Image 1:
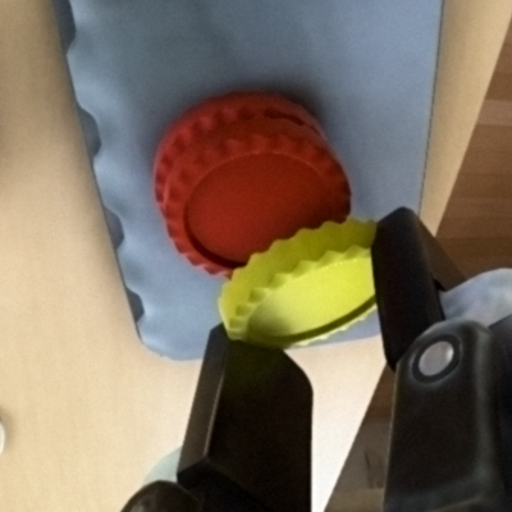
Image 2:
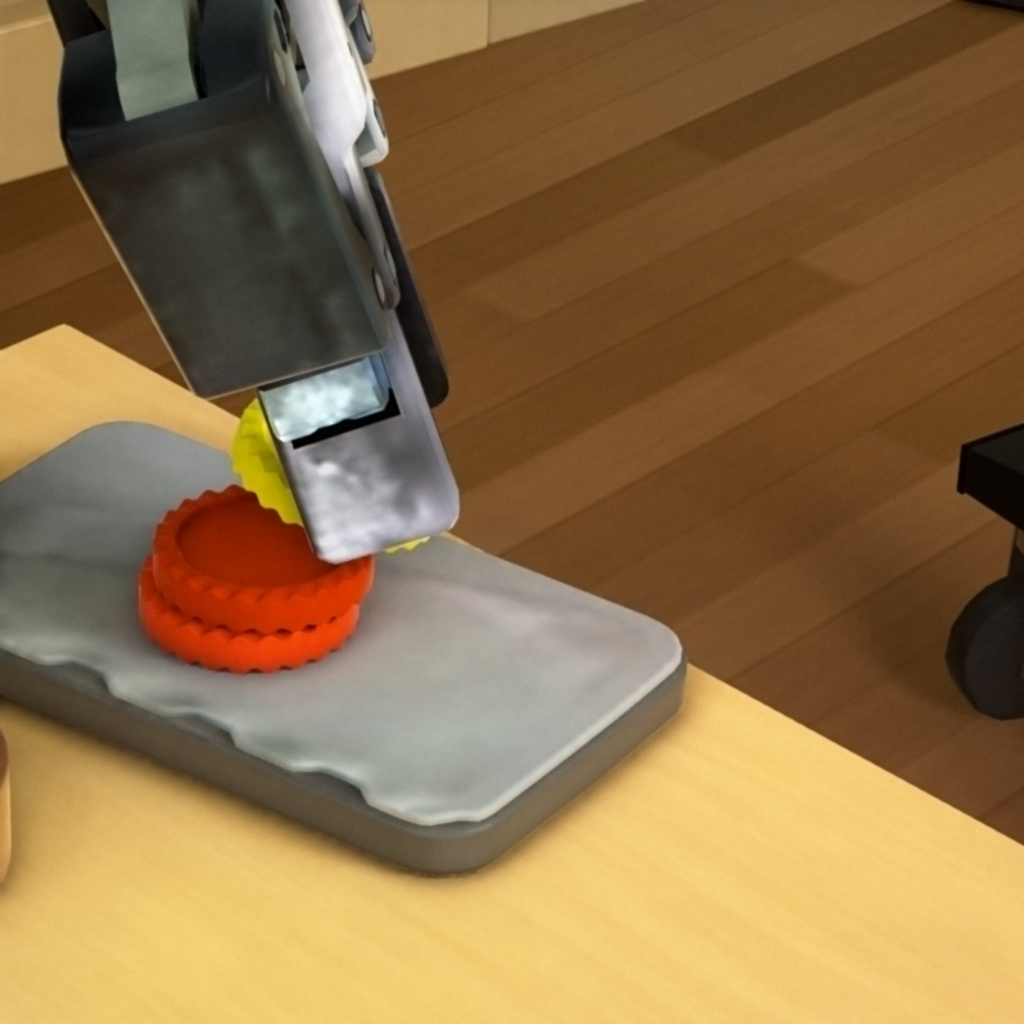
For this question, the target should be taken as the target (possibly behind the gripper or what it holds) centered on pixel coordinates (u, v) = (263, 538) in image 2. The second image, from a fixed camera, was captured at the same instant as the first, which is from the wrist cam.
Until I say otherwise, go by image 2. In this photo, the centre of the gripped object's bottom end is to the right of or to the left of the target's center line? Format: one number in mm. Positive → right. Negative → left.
9.8
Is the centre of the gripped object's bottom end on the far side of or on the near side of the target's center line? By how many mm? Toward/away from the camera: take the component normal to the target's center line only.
far side, 1.3 mm
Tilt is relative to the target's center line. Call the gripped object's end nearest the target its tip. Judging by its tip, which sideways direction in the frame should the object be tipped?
Right
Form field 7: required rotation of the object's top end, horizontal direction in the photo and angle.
Left, 19.4°
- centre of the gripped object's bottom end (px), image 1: (308, 275)
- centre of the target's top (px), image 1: (259, 216)
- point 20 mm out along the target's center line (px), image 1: (277, 303)
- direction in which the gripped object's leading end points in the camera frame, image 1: [-0.36, -0.79, 0.50]
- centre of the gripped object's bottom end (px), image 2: (332, 486)
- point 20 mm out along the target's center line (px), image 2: (265, 418)
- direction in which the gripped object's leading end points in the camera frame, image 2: [-0.37, 0.80, 0.48]
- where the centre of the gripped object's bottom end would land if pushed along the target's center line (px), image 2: (331, 534)
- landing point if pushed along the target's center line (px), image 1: (299, 242)
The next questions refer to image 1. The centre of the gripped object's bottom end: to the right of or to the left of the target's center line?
right
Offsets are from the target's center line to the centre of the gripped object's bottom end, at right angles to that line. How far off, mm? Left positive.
-5.7 mm
